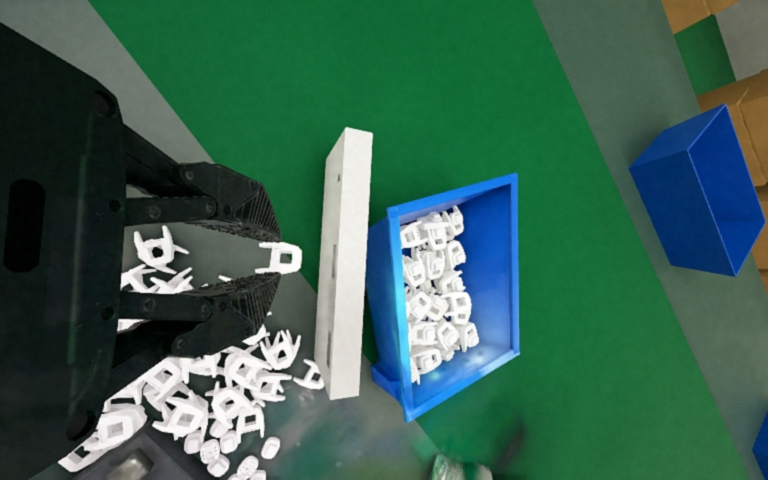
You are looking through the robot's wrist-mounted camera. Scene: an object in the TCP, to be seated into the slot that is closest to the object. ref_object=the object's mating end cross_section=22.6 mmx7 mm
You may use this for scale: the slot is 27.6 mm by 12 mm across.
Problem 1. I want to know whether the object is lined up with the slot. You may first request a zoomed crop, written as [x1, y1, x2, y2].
[240, 200, 360, 320]
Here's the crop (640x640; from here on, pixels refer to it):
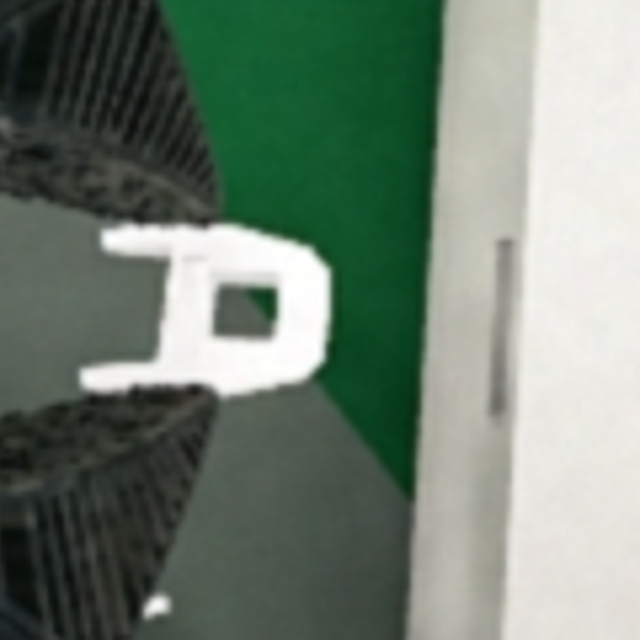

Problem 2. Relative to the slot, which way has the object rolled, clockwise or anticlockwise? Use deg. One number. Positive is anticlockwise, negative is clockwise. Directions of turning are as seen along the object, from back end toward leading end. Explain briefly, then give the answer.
Across its leading end, its midline runs from (320, 366) to (330, 263)
Matched to the slot, that would run from (322, 368) to (328, 260)
So it's rolled about 17° anticlockwise
=> 17

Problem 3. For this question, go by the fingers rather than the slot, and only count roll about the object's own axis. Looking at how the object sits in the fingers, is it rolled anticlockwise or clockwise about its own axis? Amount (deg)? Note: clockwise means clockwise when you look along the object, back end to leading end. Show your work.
Across its leading end, its midline runs from (320, 366) to (330, 263)
Square in the fingers, that would run from (322, 368) to (328, 260)
So it's rolled about 16° anticlockwise
=> 16 degrees anticlockwise

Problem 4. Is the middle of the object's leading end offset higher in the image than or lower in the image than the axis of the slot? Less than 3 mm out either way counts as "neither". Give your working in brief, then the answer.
Leading end at (325, 314), slot at (500, 331)
Gap along the axis ≈ 26.2 mm
Pushed straight in, it lands at (517, 321)
Its miss has a component of 10.6 px toward the top of the picture
Scale that way ≈ 6.9 px/mm
Offset = 10.6 / 6.9 = 1.5 mm
=> neither

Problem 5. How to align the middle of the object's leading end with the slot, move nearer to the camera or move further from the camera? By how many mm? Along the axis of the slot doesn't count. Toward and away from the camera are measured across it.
Hard to tell from this view: probably between 0.0 mm and 17.0 mm further. I'd look again from closer, or from another side.

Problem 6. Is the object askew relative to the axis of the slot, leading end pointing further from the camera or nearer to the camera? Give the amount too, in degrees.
13 degrees nearer

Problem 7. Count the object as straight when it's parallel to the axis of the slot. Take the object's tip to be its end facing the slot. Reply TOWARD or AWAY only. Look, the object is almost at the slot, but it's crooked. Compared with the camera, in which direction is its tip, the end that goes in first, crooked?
TOWARD

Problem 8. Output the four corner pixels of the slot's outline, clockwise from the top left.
(497, 239), (514, 238), (503, 429), (487, 420)

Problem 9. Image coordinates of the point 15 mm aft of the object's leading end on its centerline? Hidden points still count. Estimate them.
(210, 310)

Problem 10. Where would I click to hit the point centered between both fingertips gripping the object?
(173, 305)

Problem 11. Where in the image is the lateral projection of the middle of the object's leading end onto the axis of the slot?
(317, 325)
